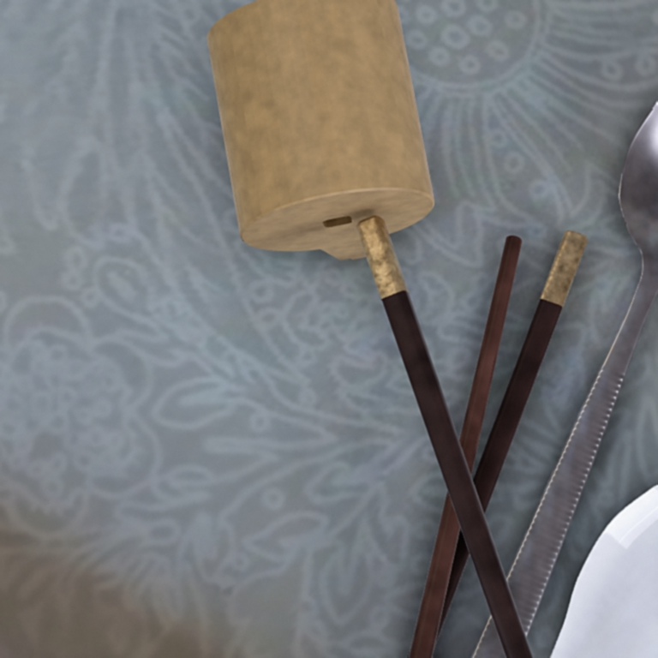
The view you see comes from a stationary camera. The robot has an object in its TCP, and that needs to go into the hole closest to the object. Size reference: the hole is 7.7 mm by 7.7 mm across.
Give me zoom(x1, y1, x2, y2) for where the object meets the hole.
zoom(270, 150, 450, 330)
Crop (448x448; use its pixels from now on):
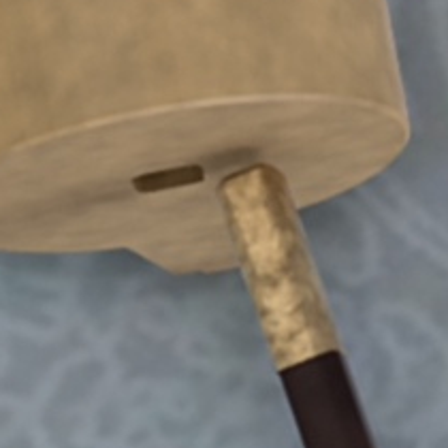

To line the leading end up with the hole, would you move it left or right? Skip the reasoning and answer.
Left

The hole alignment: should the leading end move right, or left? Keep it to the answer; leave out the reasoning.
Left

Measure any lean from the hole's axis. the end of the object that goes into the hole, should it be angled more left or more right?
right

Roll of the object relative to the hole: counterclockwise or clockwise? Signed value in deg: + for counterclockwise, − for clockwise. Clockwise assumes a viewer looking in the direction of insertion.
8

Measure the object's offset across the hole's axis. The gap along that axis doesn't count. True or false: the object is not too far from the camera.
True

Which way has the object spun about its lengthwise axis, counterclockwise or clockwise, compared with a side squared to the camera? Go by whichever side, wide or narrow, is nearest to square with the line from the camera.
Counterclockwise
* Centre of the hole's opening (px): [169, 179]
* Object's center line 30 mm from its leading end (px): [336, 436]
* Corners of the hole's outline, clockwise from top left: [128, 177], [199, 162], [209, 180], [138, 194]
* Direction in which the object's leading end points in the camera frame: [-0.31, -0.92, 0.24]
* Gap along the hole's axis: 0.2 cm
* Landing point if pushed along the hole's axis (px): [242, 152]
